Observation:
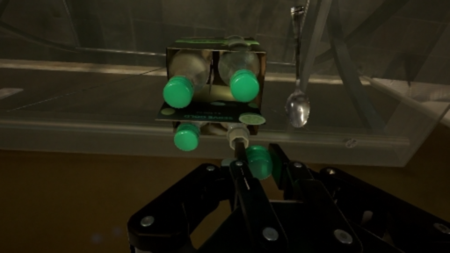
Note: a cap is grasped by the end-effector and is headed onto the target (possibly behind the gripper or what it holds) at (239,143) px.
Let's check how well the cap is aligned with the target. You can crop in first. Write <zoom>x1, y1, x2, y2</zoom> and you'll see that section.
<zoom>210, 100, 310, 200</zoom>
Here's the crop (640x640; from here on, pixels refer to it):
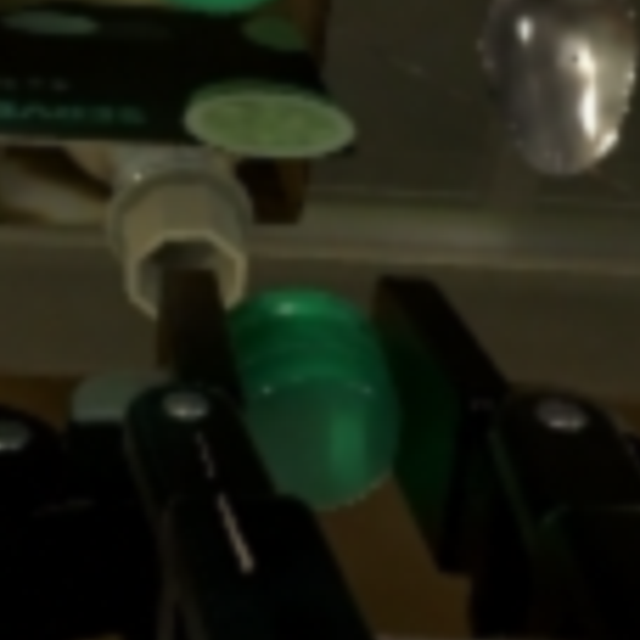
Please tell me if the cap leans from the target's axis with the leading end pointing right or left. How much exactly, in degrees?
1 degree right
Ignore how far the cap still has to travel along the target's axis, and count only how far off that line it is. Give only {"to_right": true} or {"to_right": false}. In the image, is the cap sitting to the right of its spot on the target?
{"to_right": true}
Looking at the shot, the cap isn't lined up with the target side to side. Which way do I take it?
Left
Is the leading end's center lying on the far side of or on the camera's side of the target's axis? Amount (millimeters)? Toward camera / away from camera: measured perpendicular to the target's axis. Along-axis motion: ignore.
8.6 mm to the camera's side
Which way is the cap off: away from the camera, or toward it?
toward
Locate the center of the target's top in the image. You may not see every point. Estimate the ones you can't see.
x=186, y=278
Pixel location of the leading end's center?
x=287, y=358
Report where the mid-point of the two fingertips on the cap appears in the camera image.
x=291, y=336
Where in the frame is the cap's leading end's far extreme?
x=297, y=423
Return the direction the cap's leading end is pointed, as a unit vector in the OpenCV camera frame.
[-0.01, -0.55, 0.83]
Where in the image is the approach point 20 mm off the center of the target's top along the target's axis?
x=196, y=360
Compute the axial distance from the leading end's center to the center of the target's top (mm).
32.3
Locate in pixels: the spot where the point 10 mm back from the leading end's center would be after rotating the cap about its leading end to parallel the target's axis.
x=299, y=409
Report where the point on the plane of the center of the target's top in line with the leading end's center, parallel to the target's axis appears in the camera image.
x=257, y=223
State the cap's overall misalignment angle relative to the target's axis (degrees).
1
